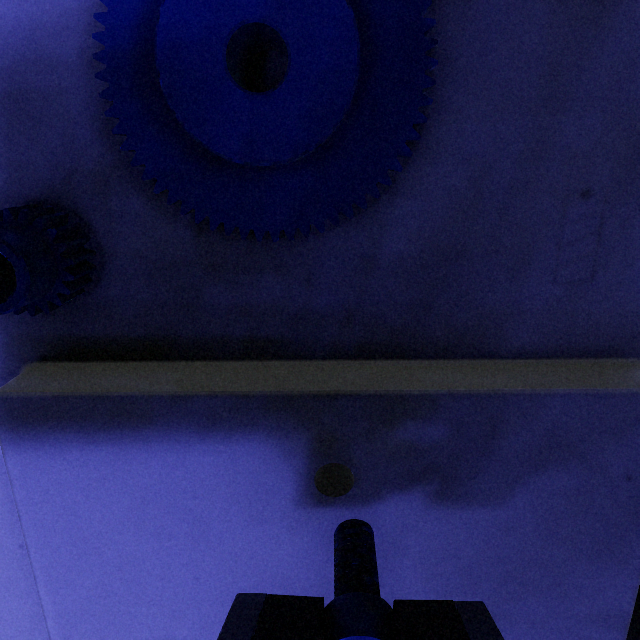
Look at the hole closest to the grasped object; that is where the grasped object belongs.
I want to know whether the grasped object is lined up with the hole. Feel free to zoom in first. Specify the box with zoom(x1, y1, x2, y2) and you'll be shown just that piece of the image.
zoom(200, 340, 500, 640)
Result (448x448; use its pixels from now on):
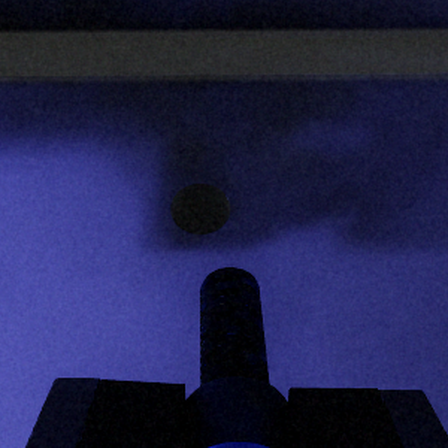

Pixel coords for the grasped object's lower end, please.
(229, 288)

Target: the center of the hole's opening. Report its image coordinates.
(200, 209)

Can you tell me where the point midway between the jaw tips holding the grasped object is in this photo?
(235, 441)

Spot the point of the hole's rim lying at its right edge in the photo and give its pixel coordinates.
(230, 208)

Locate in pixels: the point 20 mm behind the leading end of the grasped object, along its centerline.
(234, 417)

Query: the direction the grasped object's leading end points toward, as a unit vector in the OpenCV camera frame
[0.04, -0.31, 0.95]

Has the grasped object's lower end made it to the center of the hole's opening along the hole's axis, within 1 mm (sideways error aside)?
no

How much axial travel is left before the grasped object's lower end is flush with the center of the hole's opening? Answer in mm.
11.5 mm

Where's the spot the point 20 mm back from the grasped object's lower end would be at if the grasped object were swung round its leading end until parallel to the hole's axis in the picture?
(238, 417)

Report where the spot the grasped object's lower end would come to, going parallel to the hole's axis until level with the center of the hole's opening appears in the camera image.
(225, 234)

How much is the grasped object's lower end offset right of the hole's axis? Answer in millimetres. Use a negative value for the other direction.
+3.7

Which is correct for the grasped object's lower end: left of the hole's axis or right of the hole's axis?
right

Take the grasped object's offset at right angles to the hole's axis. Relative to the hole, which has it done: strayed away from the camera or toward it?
away
